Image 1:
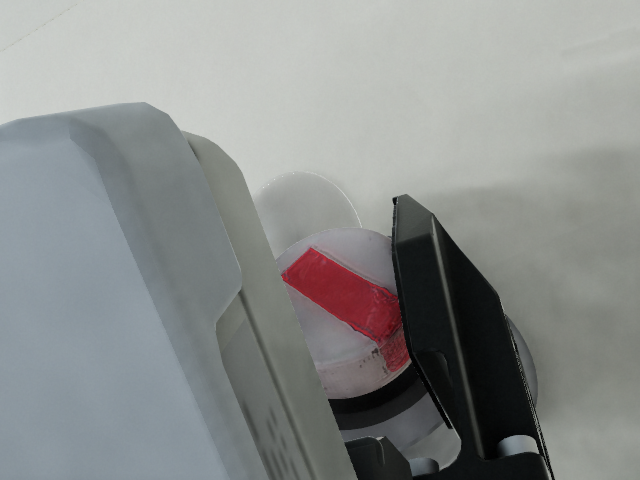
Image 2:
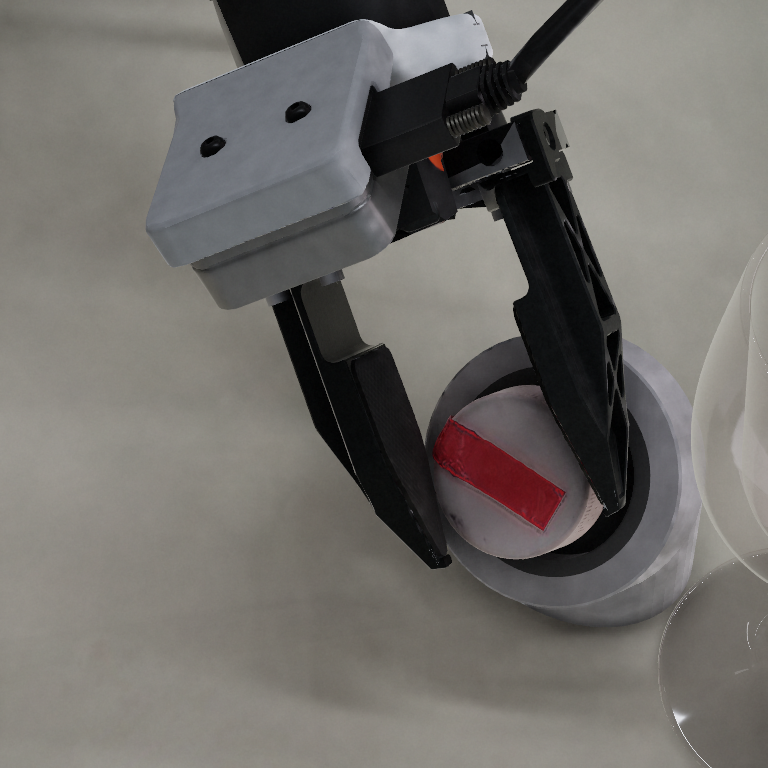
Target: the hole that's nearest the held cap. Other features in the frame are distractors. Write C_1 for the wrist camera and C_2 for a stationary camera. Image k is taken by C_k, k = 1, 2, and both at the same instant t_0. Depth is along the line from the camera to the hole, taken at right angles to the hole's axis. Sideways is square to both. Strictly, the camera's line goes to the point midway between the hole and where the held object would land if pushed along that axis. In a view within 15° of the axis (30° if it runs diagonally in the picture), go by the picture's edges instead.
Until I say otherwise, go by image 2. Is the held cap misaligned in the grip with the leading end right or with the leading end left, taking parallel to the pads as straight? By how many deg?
3° right
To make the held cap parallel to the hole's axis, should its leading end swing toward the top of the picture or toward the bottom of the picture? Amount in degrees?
1° down
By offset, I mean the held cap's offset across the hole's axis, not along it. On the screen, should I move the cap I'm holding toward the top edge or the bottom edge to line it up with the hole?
bottom
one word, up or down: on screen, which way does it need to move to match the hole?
down
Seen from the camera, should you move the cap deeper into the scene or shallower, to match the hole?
Shallower
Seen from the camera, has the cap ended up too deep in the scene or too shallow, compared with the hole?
Too deep
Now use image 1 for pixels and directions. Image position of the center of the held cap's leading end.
(347, 324)
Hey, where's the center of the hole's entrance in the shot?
(352, 335)
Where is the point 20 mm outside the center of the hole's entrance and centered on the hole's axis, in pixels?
(329, 290)
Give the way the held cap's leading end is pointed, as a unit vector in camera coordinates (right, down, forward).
[0.31, 0.63, 0.71]
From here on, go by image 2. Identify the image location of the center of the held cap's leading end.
(531, 468)
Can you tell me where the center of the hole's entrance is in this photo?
(549, 471)
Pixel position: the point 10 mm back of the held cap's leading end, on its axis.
(516, 474)
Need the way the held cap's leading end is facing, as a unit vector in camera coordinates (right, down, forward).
[0.41, -0.10, 0.91]
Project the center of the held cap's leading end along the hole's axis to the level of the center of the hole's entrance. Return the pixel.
(543, 464)
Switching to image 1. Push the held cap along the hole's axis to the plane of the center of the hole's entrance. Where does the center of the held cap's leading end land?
(356, 341)
